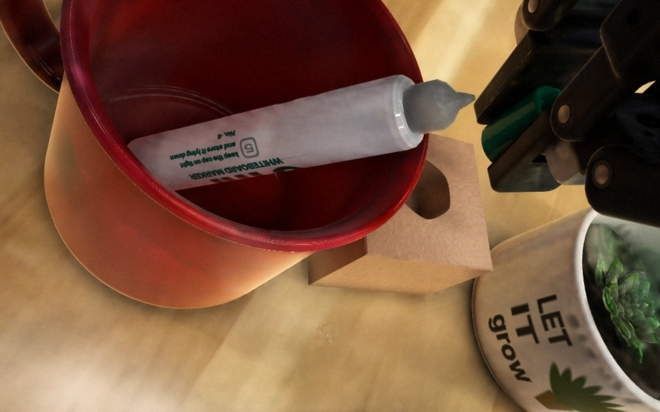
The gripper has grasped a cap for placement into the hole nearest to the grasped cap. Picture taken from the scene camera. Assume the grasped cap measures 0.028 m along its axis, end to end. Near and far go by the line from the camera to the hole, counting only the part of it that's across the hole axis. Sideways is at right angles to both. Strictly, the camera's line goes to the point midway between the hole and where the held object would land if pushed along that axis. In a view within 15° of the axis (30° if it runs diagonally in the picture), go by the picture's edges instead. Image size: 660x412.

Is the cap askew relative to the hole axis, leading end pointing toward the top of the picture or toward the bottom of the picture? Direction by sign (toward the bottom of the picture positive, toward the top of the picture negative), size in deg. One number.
-1
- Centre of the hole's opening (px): [424, 187]
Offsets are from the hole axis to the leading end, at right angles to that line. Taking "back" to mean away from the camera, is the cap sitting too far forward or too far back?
too far back
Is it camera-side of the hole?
No.
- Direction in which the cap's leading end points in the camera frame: [-0.50, 0.34, 0.80]
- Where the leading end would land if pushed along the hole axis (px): [439, 183]
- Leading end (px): [499, 147]
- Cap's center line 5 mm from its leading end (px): [511, 140]
